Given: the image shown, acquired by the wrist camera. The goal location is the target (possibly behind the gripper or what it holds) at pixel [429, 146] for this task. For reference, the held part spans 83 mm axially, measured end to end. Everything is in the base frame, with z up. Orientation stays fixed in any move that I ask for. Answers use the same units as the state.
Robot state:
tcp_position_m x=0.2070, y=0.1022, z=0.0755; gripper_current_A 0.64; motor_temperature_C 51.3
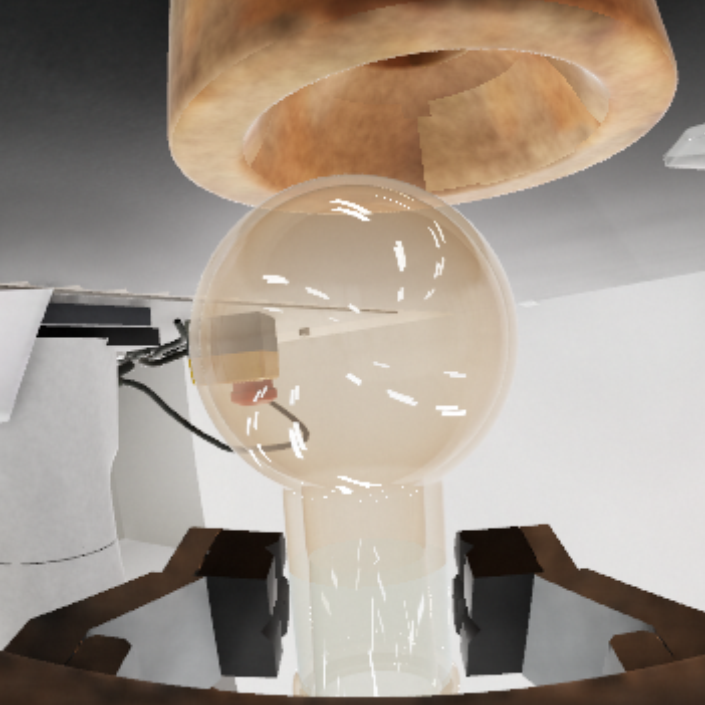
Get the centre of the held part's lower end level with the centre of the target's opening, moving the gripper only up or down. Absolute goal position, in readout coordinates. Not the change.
x=0.2070, y=0.1022, z=0.0719
